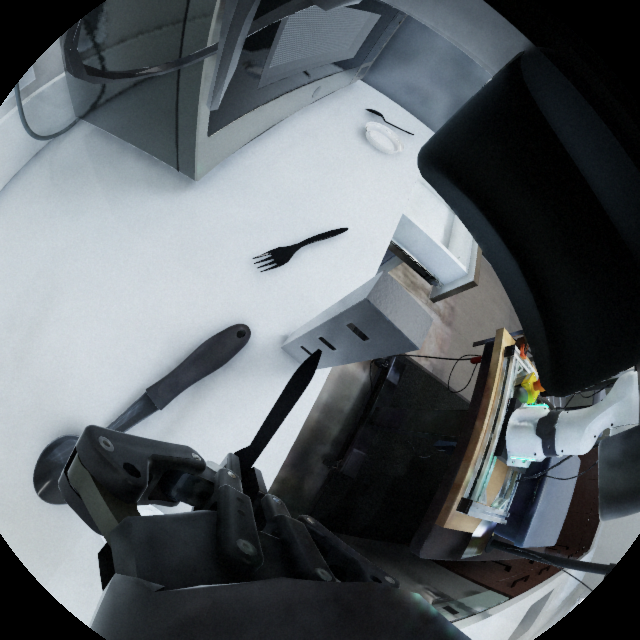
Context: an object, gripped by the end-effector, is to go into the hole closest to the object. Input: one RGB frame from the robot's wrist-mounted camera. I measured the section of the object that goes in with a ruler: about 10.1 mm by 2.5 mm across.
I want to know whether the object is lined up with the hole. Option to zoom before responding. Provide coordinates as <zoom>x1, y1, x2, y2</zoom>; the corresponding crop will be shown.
<zoom>260, 310, 360, 410</zoom>
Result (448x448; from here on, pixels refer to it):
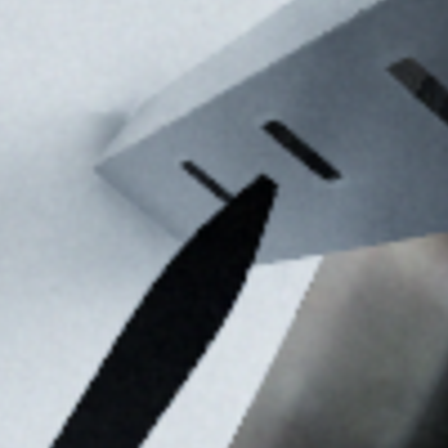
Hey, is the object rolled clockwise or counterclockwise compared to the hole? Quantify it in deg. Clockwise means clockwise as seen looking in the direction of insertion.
Hard to tell from this view: probably between 7.0° clockwise and 29.0° counterclockwise. I'd look again from closer, or from another side.
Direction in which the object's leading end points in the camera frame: [0.46, -0.66, 0.59]
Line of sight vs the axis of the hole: 68.6°
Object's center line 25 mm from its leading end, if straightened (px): (185, 296)
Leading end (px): (268, 180)
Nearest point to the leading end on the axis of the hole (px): (285, 175)
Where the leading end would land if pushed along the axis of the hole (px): (284, 158)
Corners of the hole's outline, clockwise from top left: (259, 126), (276, 118), (345, 177), (325, 183)
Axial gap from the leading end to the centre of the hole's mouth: 5 mm
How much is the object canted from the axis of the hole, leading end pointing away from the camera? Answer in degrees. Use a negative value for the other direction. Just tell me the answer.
11.7
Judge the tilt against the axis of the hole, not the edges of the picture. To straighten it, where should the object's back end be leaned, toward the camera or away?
It should be leaned away from the camera.
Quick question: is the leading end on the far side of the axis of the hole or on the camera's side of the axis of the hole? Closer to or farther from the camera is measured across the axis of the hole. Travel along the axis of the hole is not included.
Far side
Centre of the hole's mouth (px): (301, 151)
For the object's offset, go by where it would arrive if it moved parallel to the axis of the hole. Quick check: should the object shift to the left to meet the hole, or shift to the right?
It should shift to the right.
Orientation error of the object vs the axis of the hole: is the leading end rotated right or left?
Left
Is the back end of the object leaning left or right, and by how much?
Right, 3.0°
